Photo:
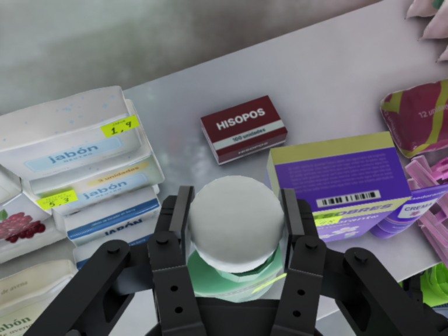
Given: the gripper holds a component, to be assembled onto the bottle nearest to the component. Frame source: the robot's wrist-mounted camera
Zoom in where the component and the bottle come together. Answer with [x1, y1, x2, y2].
[160, 130, 330, 300]
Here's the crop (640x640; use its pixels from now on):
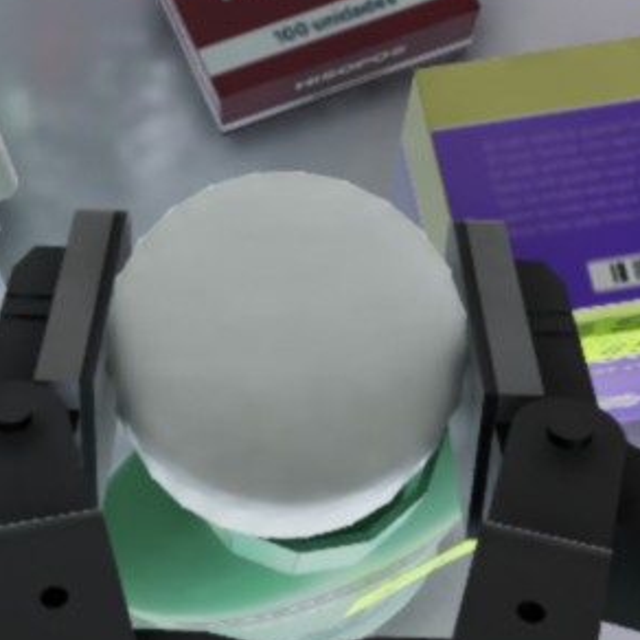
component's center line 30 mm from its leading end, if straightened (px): [289, 326]

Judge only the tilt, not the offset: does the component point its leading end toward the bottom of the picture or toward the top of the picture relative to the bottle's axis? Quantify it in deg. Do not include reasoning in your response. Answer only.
up, 4.3°
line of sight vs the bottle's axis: 11.6°
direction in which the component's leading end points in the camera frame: [-0.01, 0.29, 0.96]
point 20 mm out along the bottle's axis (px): [319, 383]
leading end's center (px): [280, 381]
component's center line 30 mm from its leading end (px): [288, 344]
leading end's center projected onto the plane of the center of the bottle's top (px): [279, 390]
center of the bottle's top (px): [311, 414]

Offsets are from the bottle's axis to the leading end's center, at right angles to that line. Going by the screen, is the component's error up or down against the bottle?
The error is up on the screen.

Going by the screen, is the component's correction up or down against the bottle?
The correction is down on the screen.
